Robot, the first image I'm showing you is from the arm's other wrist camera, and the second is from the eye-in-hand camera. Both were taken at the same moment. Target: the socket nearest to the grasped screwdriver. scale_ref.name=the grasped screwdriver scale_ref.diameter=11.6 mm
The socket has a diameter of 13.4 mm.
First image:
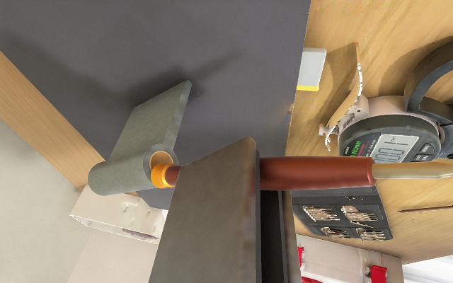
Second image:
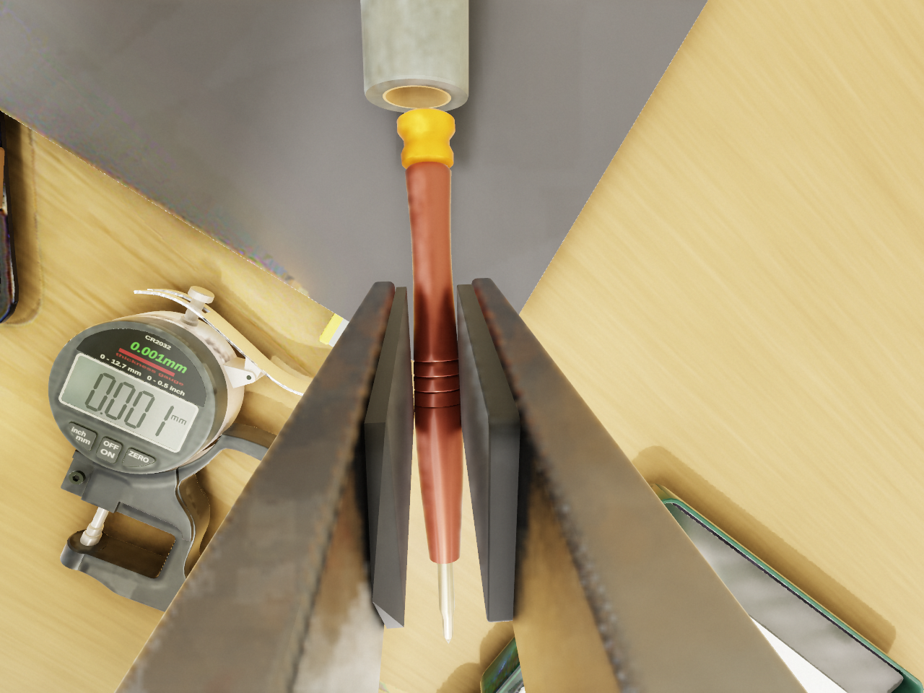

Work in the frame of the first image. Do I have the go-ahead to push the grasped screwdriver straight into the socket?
Not yet. Tilt the grasped screwdriver's tail end 5° toward the top of the picture and 6° further from the camera, pivoting on its leading end. Move the grasped screwdriver 5.2 mm toward the top of the picture and 6.5 mm further from the camera. Then push it straight in.
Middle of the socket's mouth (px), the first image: (162, 164)
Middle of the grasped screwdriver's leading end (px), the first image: (161, 175)
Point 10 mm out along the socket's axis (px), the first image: (174, 161)
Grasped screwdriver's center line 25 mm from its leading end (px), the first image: (193, 175)
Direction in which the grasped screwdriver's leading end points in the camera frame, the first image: [-0.70, 0.10, 0.70]
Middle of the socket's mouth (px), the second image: (417, 98)
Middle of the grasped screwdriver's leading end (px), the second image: (425, 119)
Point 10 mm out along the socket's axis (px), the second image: (418, 147)
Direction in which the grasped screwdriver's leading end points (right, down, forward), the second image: [-0.04, -1.00, -0.06]
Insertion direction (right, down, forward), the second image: [0.00, -0.98, -0.19]
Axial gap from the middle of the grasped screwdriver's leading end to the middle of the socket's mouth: 6.4 mm
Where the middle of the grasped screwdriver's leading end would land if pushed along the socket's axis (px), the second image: (425, 84)
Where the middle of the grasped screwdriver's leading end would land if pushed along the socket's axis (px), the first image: (153, 177)
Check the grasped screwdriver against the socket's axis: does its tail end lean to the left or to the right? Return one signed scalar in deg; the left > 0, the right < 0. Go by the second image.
-1
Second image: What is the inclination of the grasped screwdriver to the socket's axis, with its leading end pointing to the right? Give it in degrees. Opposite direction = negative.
-1
